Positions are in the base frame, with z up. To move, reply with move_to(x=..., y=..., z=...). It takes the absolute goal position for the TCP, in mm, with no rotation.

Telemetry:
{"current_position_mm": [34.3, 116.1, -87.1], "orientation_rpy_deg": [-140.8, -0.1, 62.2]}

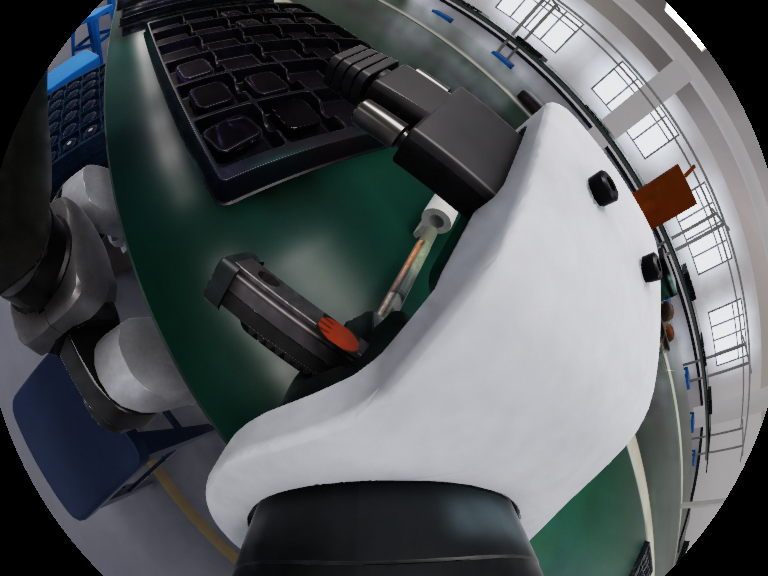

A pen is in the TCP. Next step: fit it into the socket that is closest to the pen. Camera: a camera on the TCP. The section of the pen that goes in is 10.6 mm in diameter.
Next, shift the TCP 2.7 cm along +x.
move_to(x=61.3, y=116.1, z=-87.1)
